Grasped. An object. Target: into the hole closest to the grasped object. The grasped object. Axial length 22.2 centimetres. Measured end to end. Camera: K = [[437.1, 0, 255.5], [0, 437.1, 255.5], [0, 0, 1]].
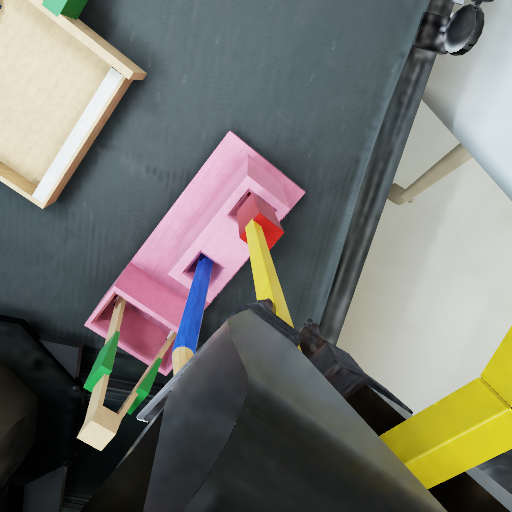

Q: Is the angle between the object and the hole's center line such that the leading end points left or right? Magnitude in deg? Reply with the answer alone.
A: left, 3 degrees

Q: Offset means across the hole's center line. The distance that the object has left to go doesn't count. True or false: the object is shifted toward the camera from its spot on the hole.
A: True

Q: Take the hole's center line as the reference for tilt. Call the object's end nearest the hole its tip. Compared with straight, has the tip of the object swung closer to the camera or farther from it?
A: farther

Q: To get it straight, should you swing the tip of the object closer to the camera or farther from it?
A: closer

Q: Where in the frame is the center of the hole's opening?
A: (251, 213)

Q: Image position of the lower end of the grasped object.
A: (254, 209)

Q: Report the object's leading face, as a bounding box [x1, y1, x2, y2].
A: [236, 192, 272, 227]

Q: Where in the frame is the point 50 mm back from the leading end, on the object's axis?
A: (260, 229)

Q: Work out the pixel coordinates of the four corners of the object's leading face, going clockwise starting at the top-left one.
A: (252, 192), (272, 207), (256, 227), (236, 212)

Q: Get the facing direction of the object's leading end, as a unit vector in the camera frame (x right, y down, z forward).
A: [-0.06, -0.29, 0.95]

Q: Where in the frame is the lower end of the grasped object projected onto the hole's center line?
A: (251, 219)

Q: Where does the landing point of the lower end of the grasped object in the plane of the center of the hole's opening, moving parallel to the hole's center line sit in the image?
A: (254, 204)

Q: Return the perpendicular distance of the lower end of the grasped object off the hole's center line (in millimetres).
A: 5.9 mm
